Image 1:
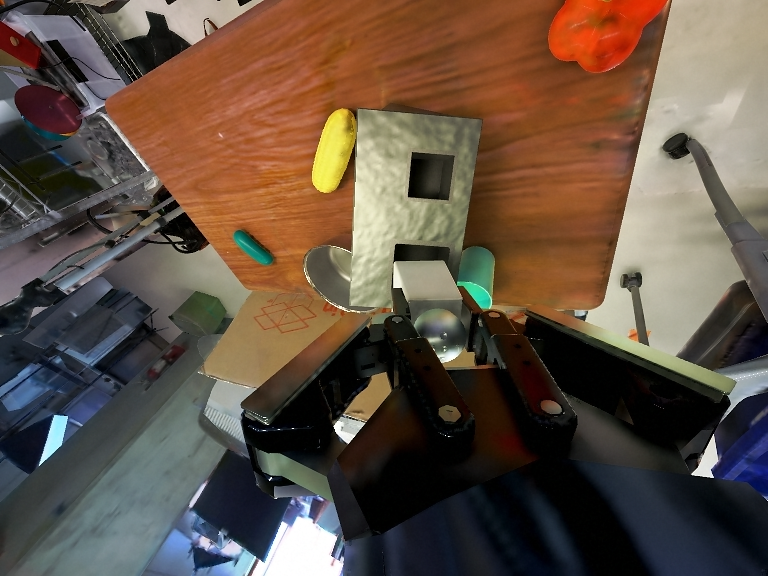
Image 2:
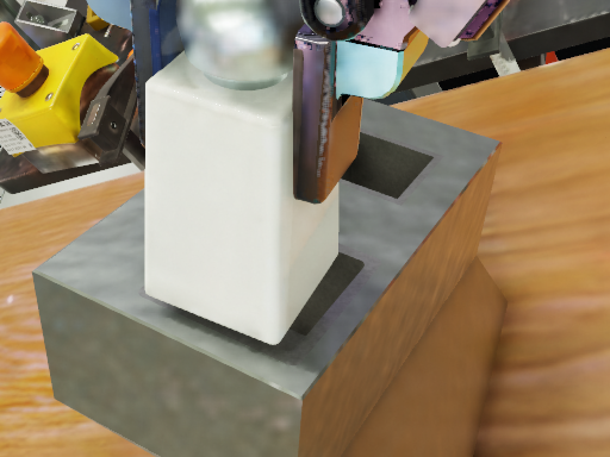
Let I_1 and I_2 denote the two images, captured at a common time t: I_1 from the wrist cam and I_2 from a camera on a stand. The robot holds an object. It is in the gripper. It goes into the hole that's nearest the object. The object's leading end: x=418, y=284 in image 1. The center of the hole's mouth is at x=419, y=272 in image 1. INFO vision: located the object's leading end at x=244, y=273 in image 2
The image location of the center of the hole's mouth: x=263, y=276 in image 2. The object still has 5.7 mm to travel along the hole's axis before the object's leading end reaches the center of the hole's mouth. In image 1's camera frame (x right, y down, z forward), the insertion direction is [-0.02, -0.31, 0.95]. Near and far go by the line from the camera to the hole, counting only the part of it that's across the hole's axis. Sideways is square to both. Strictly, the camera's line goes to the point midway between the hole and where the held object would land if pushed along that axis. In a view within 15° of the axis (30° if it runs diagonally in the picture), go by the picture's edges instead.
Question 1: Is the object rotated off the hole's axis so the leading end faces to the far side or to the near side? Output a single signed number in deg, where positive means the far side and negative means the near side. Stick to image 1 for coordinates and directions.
-4.5
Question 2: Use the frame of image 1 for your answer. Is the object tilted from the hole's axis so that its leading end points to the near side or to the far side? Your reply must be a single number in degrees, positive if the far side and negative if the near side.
-4.5
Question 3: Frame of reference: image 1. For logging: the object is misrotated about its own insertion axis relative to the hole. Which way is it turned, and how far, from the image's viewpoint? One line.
counterclockwise 4.7 degrees
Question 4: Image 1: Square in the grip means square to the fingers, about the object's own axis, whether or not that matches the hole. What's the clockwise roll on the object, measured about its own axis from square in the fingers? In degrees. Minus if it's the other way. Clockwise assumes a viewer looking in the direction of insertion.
1.2
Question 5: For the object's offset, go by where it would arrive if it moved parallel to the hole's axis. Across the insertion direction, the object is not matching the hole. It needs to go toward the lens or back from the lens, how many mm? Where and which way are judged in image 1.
Toward the lens, 6 mm.
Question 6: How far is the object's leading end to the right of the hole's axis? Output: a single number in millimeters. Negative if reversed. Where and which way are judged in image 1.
-5
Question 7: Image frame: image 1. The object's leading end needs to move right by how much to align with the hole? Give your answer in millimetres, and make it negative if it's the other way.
5
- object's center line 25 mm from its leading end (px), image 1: x=424, y=299
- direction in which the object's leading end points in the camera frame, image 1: [-0.04, -0.38, 0.92]
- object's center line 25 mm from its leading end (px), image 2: x=245, y=192
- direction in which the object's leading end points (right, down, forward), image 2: [-0.05, 0.75, 0.66]
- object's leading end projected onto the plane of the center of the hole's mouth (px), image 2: x=244, y=291
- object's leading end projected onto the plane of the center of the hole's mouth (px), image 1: x=417, y=281
